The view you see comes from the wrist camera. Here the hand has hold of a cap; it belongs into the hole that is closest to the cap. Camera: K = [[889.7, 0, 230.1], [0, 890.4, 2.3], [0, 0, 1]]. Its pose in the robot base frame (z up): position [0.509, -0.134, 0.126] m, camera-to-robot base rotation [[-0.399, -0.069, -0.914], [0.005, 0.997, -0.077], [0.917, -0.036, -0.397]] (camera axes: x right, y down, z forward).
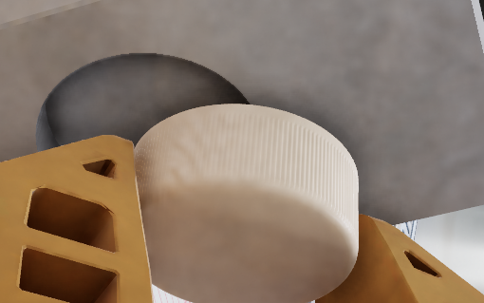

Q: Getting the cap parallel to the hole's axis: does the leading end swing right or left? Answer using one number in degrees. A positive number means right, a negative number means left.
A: -3
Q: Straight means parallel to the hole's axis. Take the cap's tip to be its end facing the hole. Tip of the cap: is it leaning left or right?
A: Right.
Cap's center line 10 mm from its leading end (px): [238, 233]
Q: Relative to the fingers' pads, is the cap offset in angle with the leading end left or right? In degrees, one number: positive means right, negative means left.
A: 3
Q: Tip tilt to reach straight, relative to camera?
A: 11° away from the camera.
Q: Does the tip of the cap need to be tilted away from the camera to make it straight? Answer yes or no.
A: yes
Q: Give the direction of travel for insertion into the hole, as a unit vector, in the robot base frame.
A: [-0.74, -0.60, -0.30]
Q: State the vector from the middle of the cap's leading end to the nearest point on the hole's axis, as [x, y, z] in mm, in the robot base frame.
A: [7.3, -2.3, -13.3]
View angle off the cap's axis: 54°
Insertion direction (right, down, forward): [0.01, -0.54, 0.84]
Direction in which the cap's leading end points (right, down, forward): [0.08, -0.68, 0.73]
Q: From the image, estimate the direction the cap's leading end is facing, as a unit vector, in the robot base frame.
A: [-0.66, -0.73, -0.19]
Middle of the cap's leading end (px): [243, 178]
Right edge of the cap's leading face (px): [356, 190]
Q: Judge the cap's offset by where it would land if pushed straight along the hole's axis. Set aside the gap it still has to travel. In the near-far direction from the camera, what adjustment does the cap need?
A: Move it nearer the camera.
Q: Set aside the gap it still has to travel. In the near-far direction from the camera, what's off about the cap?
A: It's too far from the camera.
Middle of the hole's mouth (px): [149, 145]
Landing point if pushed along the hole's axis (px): [243, 158]
